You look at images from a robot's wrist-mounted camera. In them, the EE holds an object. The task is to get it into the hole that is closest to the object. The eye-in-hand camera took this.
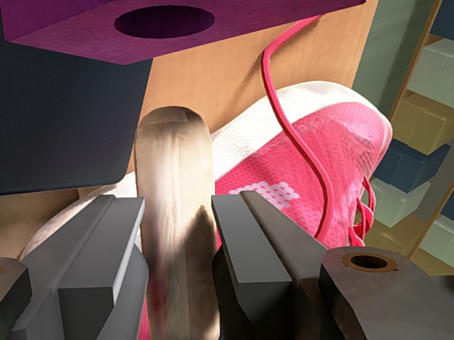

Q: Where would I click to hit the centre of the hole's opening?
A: x=164, y=23

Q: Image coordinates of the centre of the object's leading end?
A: x=170, y=109

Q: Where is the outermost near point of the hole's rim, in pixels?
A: x=163, y=5

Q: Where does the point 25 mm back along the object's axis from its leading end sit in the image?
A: x=176, y=197

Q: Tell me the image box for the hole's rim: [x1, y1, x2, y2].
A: [114, 5, 214, 38]

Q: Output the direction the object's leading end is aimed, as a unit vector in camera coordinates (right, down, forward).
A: [-0.06, -1.00, -0.03]

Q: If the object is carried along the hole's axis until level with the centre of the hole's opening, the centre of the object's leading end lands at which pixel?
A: x=164, y=23

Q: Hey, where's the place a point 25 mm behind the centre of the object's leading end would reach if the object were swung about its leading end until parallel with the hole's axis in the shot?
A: x=176, y=197

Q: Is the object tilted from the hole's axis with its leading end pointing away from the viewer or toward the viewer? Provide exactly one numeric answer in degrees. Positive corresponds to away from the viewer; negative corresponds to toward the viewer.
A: 8.9

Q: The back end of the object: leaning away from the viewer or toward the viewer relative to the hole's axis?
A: toward
